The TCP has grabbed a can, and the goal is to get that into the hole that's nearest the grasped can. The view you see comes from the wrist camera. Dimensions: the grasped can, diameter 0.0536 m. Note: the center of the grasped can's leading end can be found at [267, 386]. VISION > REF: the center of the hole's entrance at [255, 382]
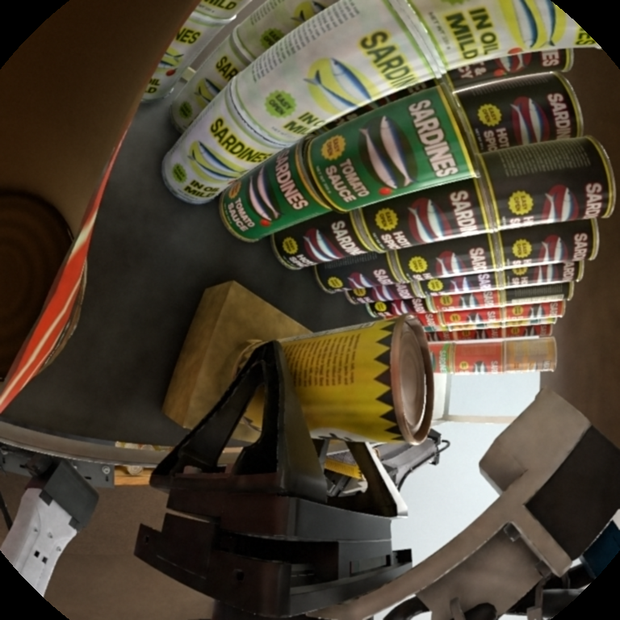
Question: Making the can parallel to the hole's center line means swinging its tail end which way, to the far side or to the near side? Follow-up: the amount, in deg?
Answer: near side, 1°
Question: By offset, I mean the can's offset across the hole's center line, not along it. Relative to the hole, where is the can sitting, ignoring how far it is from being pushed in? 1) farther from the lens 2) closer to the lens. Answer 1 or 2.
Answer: 2
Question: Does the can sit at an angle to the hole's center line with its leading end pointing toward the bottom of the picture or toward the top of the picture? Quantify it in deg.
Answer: down, 8°
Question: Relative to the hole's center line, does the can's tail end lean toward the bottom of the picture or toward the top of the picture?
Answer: up
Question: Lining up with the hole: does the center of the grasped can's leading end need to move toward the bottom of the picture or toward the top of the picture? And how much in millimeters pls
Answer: up, 1.1 mm
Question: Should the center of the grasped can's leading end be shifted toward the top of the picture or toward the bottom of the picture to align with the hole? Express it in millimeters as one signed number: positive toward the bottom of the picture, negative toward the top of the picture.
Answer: -1.1
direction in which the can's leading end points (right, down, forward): [-0.79, 0.20, 0.58]
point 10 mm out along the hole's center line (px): [265, 384]
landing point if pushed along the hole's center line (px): [251, 383]
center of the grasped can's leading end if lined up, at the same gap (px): [271, 385]
